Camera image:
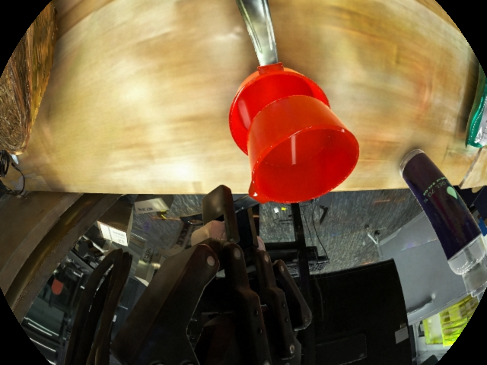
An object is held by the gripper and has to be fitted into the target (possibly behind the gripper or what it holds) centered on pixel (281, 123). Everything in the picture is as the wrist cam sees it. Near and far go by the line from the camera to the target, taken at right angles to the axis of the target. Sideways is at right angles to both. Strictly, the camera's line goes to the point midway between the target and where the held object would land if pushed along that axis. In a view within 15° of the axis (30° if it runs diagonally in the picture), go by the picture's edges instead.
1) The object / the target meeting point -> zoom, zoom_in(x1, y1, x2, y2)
zoom_in(140, 30, 320, 210)
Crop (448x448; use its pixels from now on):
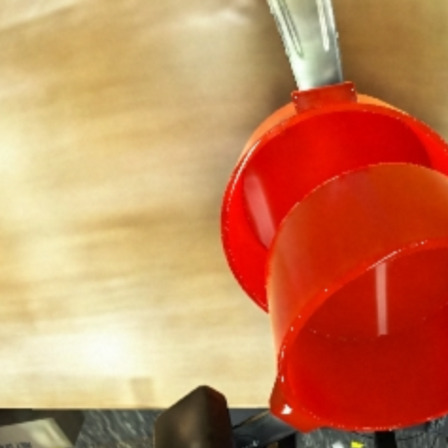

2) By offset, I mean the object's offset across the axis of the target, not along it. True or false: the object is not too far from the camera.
False

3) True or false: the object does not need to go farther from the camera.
True

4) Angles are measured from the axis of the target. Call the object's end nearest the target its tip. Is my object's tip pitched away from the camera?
No.

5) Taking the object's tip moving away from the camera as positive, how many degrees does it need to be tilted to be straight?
13°

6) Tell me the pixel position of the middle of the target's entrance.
(352, 233)

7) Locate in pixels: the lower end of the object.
(377, 262)

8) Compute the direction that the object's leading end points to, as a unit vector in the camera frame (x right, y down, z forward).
[-0.11, -0.79, 0.60]

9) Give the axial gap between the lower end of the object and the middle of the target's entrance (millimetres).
11.0

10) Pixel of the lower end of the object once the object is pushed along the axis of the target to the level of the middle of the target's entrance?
(370, 244)
